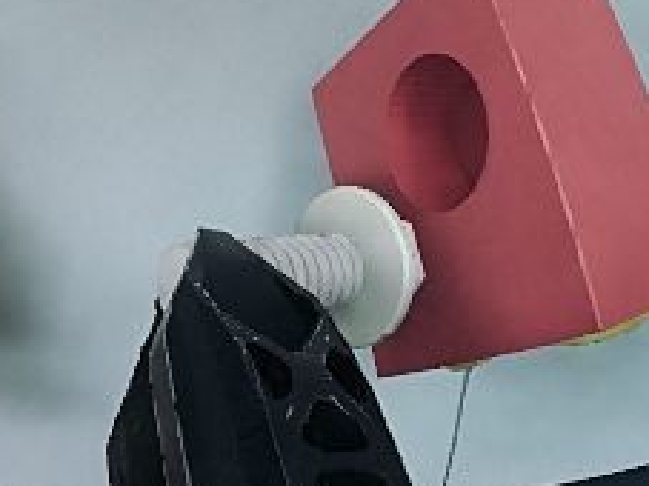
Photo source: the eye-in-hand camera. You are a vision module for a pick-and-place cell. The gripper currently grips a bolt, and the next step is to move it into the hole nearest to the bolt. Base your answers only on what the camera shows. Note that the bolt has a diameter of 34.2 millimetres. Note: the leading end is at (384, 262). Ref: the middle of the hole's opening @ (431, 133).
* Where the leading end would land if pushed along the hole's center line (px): (423, 256)
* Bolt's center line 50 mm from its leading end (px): (193, 284)
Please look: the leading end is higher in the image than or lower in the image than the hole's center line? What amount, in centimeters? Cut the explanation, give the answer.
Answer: Lower, 2.78 cm
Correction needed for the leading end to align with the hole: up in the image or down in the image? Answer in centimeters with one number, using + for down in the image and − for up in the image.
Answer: -2.78
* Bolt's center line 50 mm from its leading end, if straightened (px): (165, 291)
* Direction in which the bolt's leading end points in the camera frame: [0.75, 0.07, 0.65]
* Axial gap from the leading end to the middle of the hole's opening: 1.11 cm
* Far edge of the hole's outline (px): (385, 143)
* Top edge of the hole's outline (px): (422, 55)
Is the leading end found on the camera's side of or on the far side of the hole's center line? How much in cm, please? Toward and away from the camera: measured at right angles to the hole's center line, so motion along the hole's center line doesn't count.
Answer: Far side, 0.71 cm
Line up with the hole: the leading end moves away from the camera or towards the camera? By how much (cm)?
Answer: Towards, 0.71 cm
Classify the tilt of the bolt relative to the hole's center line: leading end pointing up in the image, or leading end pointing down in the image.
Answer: Down
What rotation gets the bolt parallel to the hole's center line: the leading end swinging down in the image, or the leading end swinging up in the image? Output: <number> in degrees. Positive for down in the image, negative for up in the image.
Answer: -2
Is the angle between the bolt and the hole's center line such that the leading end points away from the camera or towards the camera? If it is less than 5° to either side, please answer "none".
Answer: Away
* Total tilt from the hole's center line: 14°
